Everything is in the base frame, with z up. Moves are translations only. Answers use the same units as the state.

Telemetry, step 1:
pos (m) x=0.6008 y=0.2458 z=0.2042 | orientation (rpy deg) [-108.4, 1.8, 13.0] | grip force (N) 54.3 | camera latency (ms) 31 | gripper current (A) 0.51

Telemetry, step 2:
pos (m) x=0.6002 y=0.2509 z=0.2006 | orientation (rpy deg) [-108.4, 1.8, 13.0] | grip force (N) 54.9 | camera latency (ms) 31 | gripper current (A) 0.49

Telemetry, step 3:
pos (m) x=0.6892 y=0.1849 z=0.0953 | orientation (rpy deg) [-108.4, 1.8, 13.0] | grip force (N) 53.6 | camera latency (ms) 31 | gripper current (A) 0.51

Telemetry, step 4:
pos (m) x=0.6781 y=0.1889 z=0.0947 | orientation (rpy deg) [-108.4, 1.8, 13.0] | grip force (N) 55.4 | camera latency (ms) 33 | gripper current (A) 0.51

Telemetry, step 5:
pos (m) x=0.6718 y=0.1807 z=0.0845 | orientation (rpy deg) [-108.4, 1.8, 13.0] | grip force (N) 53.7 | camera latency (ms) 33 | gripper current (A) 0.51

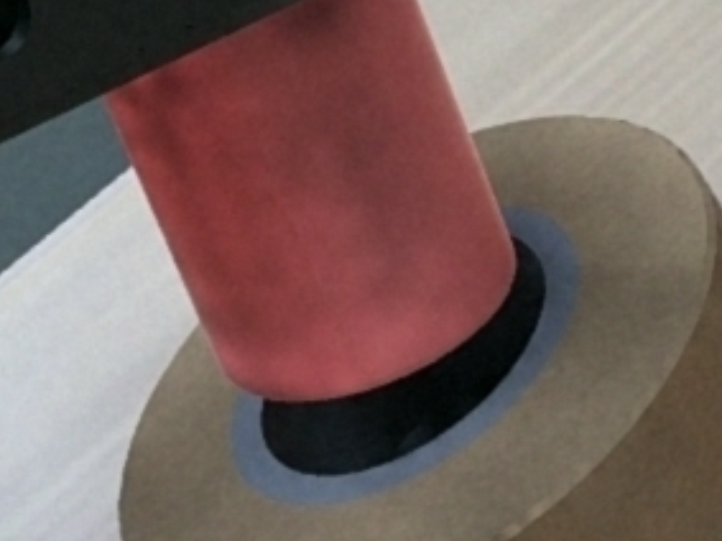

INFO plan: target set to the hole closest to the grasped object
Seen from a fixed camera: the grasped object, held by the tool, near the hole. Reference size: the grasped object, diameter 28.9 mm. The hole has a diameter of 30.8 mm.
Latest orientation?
[-108.4, 1.8, 13.0]
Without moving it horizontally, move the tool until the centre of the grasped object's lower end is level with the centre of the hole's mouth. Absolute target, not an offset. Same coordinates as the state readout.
x=0.6718 y=0.1807 z=0.0790
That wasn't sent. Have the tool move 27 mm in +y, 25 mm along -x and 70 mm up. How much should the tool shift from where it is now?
x=-0.0250 y=0.0270 z=0.0700
